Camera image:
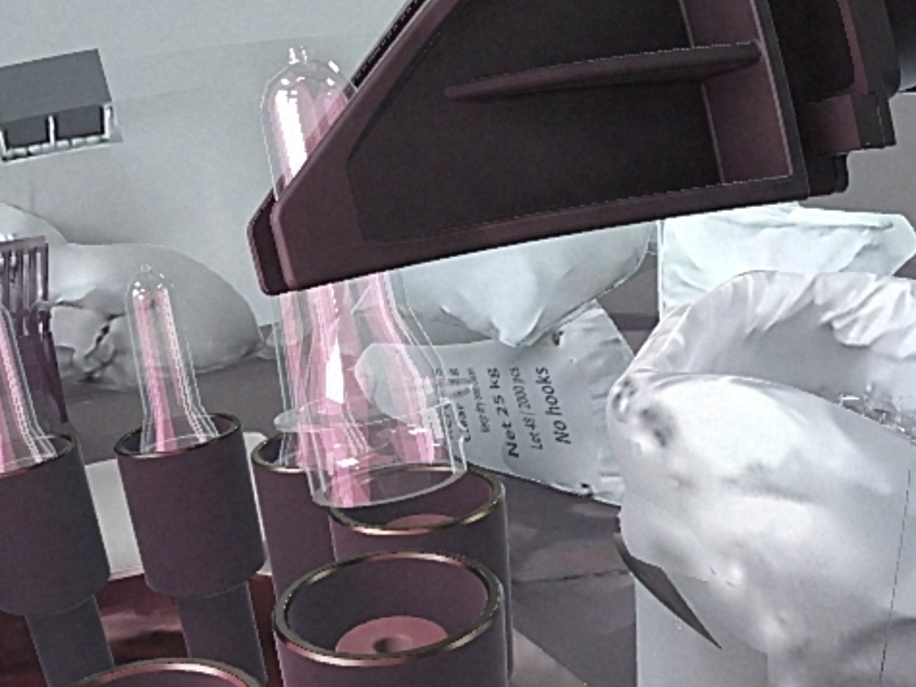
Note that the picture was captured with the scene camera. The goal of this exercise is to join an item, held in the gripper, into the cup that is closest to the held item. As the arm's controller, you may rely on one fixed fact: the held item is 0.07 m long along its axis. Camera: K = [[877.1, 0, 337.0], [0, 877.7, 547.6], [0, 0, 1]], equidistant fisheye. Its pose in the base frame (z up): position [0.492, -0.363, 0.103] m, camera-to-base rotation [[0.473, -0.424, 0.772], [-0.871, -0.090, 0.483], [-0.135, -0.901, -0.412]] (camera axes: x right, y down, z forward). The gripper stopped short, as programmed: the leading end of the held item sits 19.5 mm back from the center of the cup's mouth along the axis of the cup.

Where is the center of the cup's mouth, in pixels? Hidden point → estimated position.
(386, 598)

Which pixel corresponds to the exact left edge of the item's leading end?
(311, 496)

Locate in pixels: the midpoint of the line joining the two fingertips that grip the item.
(267, 253)

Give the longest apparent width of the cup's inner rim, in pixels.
204

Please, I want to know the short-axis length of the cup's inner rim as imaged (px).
96

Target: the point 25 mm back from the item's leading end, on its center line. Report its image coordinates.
(357, 327)

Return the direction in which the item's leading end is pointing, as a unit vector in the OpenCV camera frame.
[0.20, 0.93, 0.30]

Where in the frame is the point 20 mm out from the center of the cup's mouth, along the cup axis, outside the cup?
(372, 486)

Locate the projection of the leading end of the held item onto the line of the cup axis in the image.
(372, 489)

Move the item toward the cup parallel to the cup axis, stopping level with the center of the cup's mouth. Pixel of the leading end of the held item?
(401, 589)

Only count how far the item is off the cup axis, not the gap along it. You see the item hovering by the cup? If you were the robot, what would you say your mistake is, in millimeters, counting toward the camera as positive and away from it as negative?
-2 mm

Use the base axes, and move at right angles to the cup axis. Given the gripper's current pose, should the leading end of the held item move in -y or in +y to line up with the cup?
+y

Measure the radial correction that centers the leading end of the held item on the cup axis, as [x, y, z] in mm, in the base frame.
[-3.4, 1.3, 0.0]

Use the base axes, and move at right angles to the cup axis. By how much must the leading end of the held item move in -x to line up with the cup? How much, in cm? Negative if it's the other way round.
0.3

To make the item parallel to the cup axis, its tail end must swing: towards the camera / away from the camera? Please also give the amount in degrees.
6.7 degrees towards

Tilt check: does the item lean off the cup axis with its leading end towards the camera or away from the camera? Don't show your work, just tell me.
Towards

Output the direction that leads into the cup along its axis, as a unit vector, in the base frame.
[0.00, 0.00, -1.00]

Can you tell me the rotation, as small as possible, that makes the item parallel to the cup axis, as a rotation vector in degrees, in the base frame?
[7, -4, 0]

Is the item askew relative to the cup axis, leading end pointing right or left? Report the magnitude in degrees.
4.1 degrees right

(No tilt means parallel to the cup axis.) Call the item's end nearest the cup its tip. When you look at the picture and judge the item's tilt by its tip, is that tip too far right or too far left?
The tip is too far right.
